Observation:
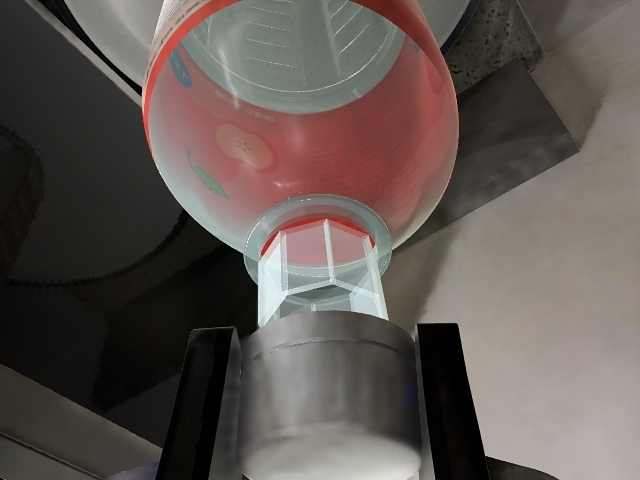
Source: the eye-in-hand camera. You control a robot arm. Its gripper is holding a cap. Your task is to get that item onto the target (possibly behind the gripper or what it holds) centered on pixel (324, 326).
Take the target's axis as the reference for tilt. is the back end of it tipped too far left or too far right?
left

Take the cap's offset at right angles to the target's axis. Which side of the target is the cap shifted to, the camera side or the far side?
The camera side, 3.2 mm.

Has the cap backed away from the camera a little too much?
No

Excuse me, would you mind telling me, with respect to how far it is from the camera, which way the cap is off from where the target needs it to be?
Too near the camera

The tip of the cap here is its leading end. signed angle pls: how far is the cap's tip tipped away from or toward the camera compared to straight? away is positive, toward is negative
-9°
